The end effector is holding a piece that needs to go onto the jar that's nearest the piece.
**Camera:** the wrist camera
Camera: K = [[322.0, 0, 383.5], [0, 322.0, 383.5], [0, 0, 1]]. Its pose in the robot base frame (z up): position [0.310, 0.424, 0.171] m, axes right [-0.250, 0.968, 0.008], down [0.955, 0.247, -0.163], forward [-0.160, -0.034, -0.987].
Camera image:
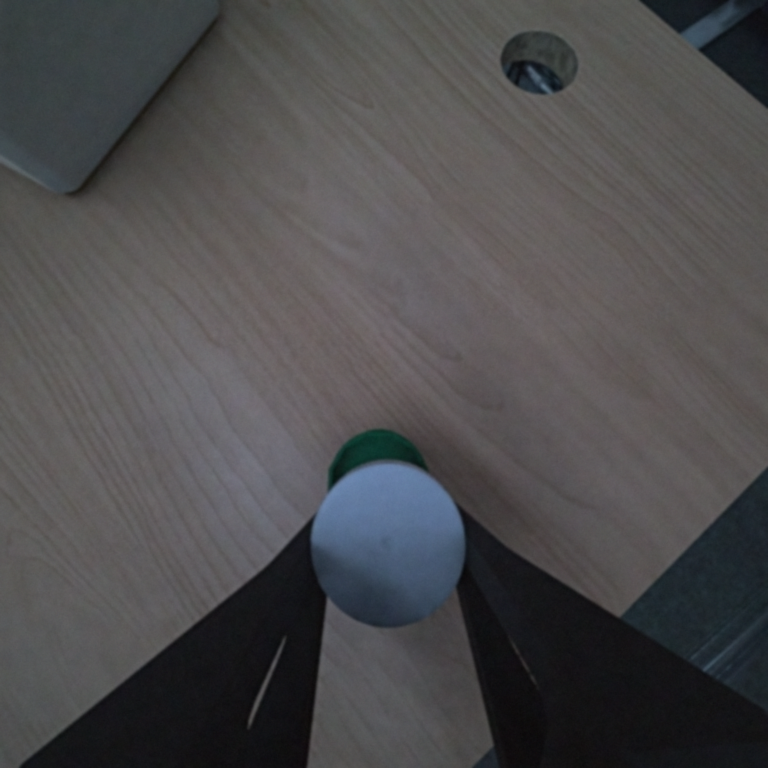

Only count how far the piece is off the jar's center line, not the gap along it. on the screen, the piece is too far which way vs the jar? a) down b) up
a
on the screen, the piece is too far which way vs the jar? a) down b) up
a
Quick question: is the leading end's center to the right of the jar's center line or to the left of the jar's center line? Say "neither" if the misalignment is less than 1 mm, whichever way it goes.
Right
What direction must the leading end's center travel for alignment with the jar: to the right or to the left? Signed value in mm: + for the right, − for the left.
-3
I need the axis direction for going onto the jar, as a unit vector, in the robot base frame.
[0.00, 0.00, -1.00]
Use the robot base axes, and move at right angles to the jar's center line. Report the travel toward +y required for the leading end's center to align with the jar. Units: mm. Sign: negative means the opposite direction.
-6
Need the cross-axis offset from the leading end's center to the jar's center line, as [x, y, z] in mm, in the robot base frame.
[-10.7, -5.7, 0.0]
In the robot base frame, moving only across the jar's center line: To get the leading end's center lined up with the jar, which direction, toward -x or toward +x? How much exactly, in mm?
11 mm -x
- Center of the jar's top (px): (378, 483)
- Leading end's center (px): (387, 532)
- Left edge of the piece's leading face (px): (316, 532)
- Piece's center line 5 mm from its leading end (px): (387, 538)
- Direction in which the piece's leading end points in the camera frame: [0.00, 0.16, 0.99]
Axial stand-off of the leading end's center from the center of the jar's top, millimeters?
Unclear when looking along the axis: about 10 to 23 mm. A side view would settle it.
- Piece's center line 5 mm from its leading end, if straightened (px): (388, 538)
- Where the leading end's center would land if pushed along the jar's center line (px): (386, 519)
